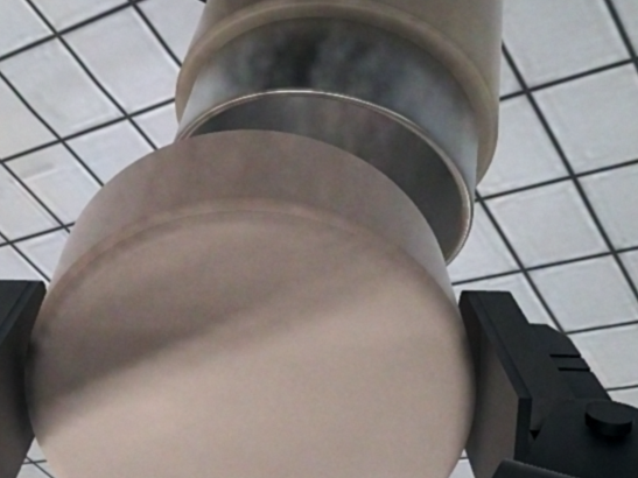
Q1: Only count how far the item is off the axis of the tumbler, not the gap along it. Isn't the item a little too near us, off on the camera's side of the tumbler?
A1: Yes

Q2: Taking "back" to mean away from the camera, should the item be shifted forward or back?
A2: back

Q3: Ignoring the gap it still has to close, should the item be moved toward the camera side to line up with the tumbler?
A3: No

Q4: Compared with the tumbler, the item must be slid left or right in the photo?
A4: Right

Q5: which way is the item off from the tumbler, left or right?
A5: left

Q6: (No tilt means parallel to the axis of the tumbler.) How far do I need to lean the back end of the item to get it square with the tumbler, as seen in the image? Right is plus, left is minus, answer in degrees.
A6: -7°

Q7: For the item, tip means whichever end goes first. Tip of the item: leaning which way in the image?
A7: Left

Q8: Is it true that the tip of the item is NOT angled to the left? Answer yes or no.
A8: no

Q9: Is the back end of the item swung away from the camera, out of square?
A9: No

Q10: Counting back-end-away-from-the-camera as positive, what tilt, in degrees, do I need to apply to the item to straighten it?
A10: 23 degrees

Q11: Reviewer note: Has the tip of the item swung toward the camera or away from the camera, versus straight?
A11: The tip has swung 23° away from the camera.
